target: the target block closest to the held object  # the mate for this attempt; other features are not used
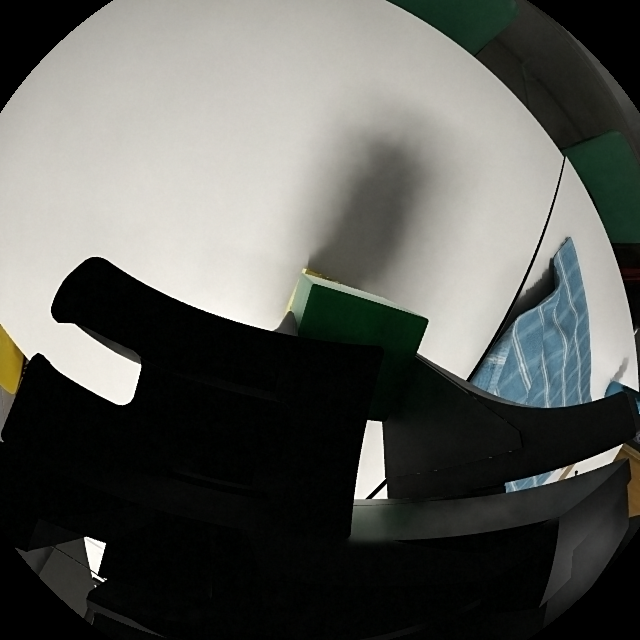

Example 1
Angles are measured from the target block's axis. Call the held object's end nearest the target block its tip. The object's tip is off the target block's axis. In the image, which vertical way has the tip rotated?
Up
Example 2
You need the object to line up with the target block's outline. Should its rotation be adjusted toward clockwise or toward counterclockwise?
It should be adjusted toward clockwise.
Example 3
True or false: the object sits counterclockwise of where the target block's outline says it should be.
True.
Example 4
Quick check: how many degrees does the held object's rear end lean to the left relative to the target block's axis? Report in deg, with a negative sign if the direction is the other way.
-2.1
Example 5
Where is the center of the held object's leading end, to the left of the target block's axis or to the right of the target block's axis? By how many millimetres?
3 mm left
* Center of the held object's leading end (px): x=331, y=327
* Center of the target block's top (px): x=323, y=311
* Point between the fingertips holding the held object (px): x=337, y=329
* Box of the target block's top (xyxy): [280, 268, 366, 352]
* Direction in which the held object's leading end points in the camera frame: [-0.15, -0.25, 0.96]
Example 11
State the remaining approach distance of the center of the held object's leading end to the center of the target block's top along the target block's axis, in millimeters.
Unclear when looking along the axis: roughly 51 to 72 mm. A look from the side would settle it.
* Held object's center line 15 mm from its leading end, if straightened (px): x=335, y=334
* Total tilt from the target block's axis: 3.9°
